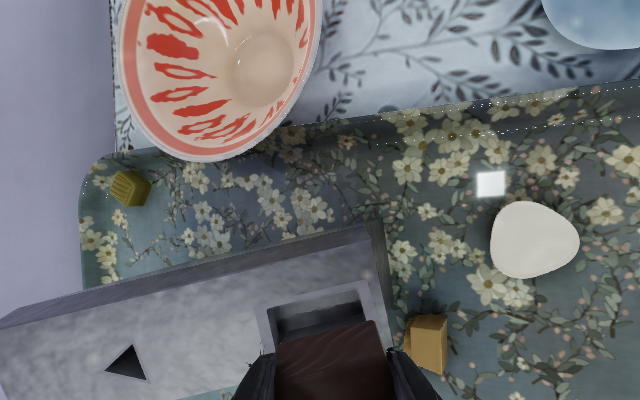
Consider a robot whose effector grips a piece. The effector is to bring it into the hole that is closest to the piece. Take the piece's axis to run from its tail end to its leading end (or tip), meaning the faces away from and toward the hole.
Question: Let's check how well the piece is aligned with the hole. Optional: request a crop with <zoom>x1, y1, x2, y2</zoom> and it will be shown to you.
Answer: <zoom>180, 190, 390, 400</zoom>
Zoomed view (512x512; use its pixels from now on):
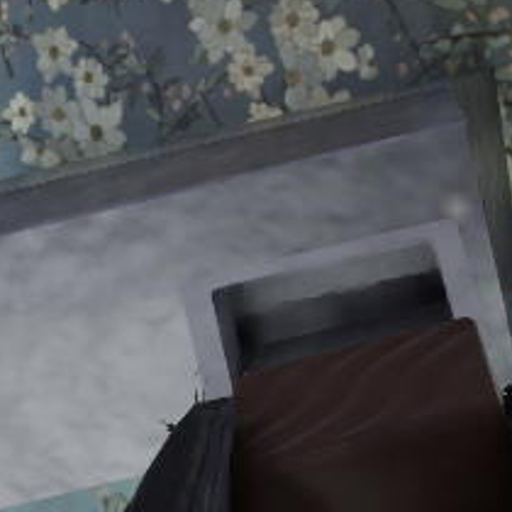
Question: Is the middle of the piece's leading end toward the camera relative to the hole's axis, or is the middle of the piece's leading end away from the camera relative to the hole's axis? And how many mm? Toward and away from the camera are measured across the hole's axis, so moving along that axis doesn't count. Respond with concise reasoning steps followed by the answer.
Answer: Leading end at [368, 389], hole at [334, 316]
Gap along the axis ≈ 23.4 mm
Pushed straight in, it lands at [357, 297]
Its miss has a component of 17.0 px toward the camera
Scale that way ≈ 5.66 px/mm
Offset = 17.0 / 5.66 = 3.0 mm
Final answer: toward, 3.0 mm
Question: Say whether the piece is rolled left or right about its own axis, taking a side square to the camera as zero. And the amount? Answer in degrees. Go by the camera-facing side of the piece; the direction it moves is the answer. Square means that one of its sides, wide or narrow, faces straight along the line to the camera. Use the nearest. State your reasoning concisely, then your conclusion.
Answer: Across its leading end, its midline runs from [247, 420] to [491, 358]
Square to the camera, that would run from [242, 391] to [495, 387]
So it's rolled about 14° left
Final answer: left, 14°
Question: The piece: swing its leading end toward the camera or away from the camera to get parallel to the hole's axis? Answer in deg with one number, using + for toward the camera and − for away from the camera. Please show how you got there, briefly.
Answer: Leading end at [368, 389]
20 mm back along its center line: [371, 497]
If it were straight, that would be at [382, 505]
The difference has a component of 9.5 px toward the camera
At about 7.97 px/mm, that's 9.5 / 7.97 = 1.2 mm
Its tail end leans asin(1.2 / 20) = 3° that way, so its leading end points away from the camera
Final answer: 3
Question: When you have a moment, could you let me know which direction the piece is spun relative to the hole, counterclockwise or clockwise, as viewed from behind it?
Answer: Counterclockwise
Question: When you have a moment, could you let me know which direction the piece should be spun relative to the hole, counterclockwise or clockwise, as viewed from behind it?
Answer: Clockwise
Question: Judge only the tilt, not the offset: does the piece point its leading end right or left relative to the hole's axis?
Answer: right
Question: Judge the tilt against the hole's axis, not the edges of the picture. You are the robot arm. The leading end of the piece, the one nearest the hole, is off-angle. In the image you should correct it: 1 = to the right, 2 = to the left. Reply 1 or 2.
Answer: 2
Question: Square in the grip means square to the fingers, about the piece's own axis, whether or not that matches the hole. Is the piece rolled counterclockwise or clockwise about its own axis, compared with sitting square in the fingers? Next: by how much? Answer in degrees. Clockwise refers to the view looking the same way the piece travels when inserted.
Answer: counterclockwise, 14°
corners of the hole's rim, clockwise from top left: [204, 290], [437, 235], [461, 341], [235, 395]
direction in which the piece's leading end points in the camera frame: [0.02, -0.14, 0.99]
